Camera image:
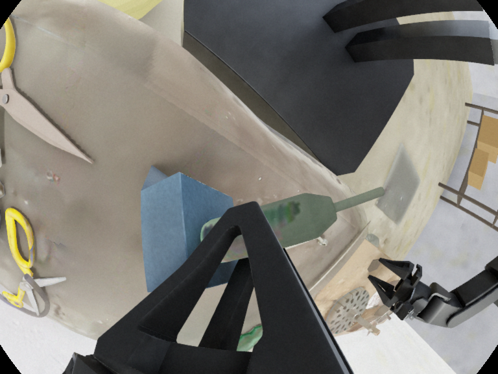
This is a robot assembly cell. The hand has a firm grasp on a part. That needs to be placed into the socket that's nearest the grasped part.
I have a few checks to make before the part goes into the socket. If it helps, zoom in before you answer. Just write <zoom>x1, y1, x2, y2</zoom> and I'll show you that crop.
<zoom>130, 70, 420, 360</zoom>
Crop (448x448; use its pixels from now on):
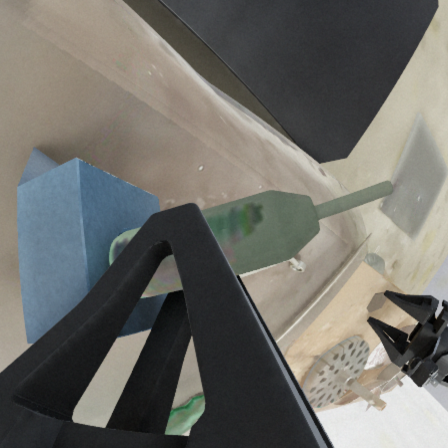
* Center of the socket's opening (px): (136, 262)
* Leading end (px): (127, 266)
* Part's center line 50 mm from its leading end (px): (282, 223)
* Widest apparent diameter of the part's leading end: 64 px
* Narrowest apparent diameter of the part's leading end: 34 px
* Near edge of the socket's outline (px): (116, 267)
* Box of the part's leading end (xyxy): [107, 235, 143, 298]
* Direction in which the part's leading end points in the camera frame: [-0.90, 0.31, 0.30]
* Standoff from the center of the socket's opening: 1.7 mm
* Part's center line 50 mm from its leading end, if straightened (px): (282, 224)
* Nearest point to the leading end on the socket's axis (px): (140, 261)
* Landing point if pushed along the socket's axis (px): (122, 267)
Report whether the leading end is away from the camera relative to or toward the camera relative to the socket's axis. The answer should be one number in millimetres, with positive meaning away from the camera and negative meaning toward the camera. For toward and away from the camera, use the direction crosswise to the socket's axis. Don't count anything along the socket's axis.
-9.3
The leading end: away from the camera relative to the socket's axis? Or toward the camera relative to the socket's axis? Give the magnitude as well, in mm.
Toward, 9.3 mm
